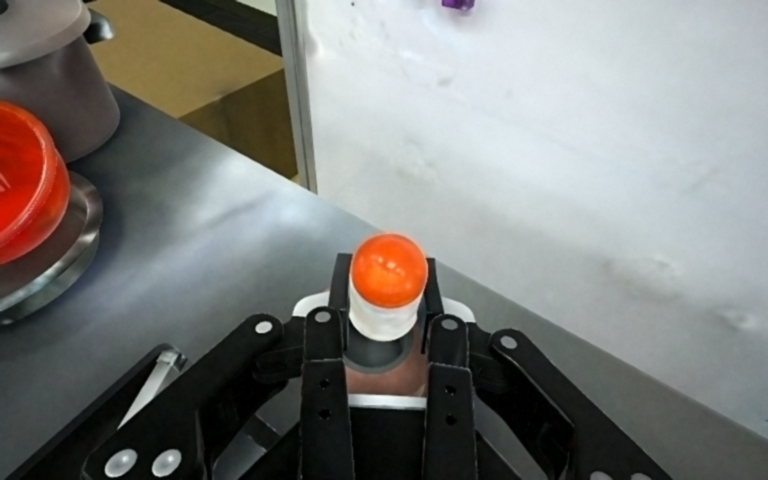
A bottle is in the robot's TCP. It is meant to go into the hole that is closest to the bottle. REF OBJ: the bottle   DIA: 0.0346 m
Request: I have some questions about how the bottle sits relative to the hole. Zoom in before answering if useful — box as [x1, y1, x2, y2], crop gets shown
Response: [270, 150, 550, 430]
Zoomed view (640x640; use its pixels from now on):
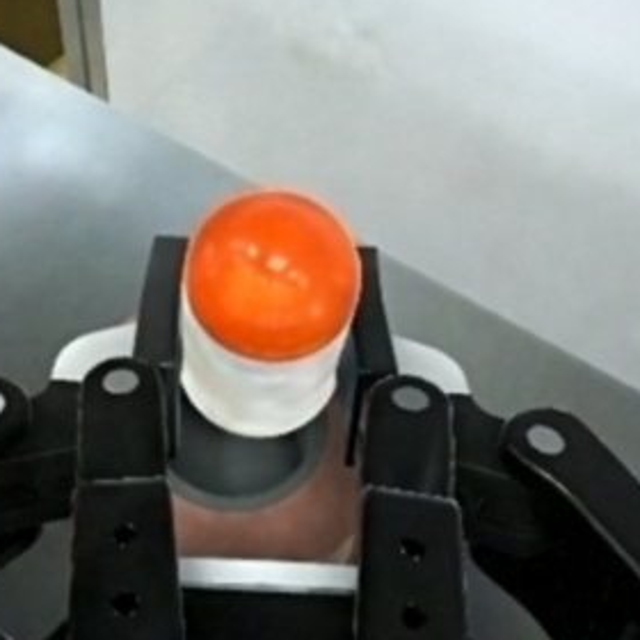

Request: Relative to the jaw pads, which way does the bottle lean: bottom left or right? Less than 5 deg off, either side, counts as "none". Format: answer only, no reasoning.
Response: none

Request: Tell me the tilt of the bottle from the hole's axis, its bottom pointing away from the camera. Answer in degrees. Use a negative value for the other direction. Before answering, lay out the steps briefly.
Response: Bottom at (258,357)
50 mm back along its center line: (274,268)
If it were straight, that would be at (282,211)
The difference has a component of 53.2 px closer to the camera
At about 4.76 px/mm, that's 53.2 / 4.76 = 11.2 mm
Its tail end leans asin(11.2 / 50) = 13° that way, so its bottom points farther from the camera
=> 13

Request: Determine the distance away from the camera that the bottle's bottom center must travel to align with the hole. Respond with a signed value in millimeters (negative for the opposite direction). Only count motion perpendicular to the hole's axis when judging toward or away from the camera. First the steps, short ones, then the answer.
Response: Bottom at (258,357), hole at (233,416)
Gap along the axis ≈ 9.8 mm
Pushed straight in, it lands at (255,379)
Its miss has a component of 40.0 px farther from the camera
Scale that way ≈ 4.15 px/mm
Offset = 40.0 / 4.15 = 9.6 mm
=> -9.6

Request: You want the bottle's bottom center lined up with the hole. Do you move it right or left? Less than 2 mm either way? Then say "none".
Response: Left

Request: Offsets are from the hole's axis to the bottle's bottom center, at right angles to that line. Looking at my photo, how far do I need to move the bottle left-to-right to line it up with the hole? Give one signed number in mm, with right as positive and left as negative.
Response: -3.6 mm

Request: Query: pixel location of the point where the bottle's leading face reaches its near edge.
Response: (247,437)

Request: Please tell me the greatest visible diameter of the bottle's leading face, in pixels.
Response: 159 px

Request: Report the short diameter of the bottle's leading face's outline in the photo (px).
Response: 154 px

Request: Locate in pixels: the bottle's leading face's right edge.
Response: (337,369)

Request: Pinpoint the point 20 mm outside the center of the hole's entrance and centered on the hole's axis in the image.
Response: (238,371)

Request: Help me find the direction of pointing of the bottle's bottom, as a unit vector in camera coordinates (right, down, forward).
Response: [-0.05, 0.45, 0.89]
